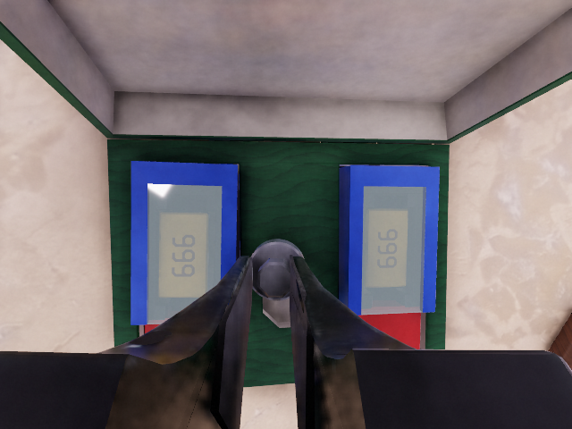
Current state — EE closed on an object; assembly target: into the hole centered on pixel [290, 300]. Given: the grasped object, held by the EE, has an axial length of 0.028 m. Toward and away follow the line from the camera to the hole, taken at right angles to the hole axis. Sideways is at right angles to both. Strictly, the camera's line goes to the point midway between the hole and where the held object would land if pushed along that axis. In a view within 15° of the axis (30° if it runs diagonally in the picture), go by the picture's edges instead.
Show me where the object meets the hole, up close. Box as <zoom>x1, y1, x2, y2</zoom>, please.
<zoom>150, 140, 380, 370</zoom>
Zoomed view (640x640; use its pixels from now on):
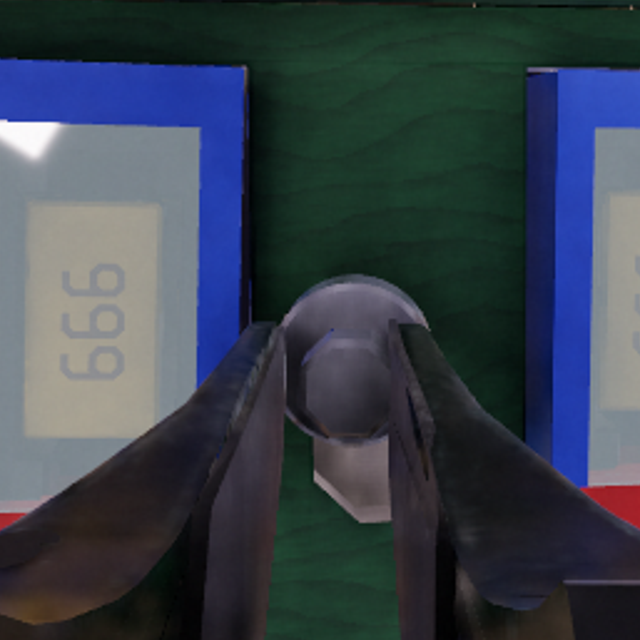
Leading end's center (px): (354, 350)
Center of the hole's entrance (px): (392, 445)
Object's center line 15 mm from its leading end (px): (352, 370)
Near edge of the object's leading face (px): (317, 283)
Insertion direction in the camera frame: [-0.14, -0.06, 0.99]
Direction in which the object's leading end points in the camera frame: [0.00, -0.05, 1.00]
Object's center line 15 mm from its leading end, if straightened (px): (366, 370)
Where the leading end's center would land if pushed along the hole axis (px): (346, 336)

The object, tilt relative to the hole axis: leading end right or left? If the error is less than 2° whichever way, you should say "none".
Right

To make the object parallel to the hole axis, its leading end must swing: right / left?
Left

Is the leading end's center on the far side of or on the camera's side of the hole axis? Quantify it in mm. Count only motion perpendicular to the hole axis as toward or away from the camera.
21.9 mm to the camera's side

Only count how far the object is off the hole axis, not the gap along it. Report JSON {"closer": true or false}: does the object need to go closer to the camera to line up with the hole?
{"closer": false}

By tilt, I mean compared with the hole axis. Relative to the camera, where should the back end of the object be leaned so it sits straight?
Away from the camera

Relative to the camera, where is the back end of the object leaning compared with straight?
Toward the camera
